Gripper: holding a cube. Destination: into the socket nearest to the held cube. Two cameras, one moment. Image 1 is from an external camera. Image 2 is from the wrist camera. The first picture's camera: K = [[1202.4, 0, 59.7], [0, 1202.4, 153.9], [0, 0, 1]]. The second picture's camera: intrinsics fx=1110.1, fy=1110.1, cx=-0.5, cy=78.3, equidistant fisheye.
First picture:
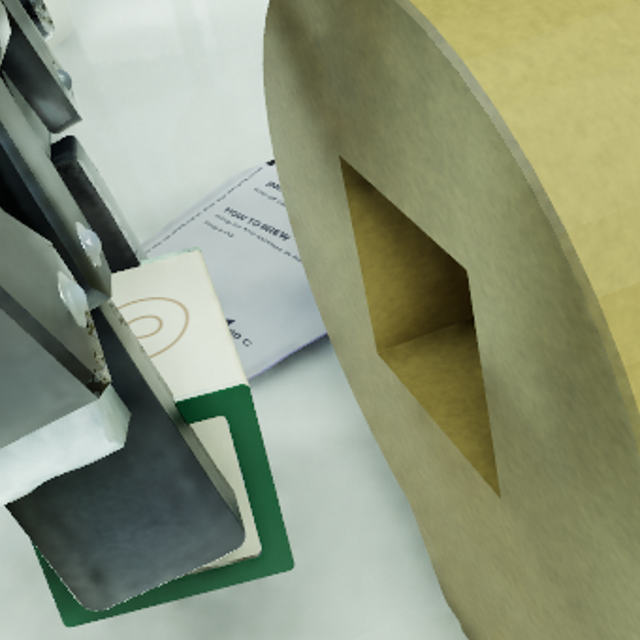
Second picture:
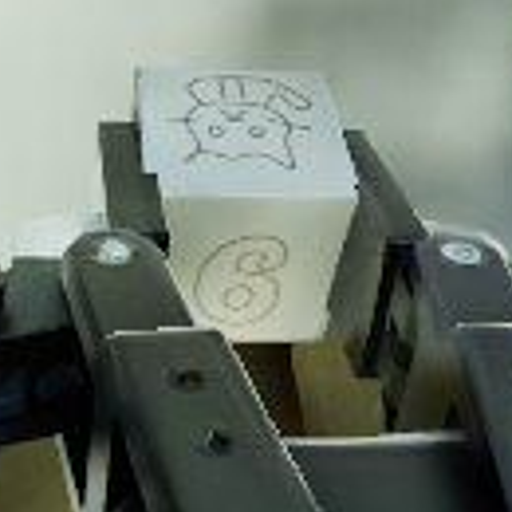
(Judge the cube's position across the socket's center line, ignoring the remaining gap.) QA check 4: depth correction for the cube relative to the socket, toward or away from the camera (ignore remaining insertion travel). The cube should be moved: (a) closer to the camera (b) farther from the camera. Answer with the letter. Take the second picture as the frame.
a

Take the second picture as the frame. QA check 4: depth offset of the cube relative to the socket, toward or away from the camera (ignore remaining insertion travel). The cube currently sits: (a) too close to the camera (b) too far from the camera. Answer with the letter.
b

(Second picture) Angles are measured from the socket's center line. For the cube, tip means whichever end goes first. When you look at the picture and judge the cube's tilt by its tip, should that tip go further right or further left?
The tip should go further right.

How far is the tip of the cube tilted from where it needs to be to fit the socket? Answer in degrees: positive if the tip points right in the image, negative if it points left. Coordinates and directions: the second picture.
-8°

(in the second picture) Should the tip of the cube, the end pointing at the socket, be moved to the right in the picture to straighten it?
Yes

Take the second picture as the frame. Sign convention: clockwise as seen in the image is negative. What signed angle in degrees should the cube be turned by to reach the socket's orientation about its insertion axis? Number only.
2

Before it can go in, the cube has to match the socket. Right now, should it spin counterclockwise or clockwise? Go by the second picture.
counterclockwise

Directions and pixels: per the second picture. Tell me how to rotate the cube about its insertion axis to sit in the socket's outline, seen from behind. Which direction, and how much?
Counterclockwise, 2 degrees
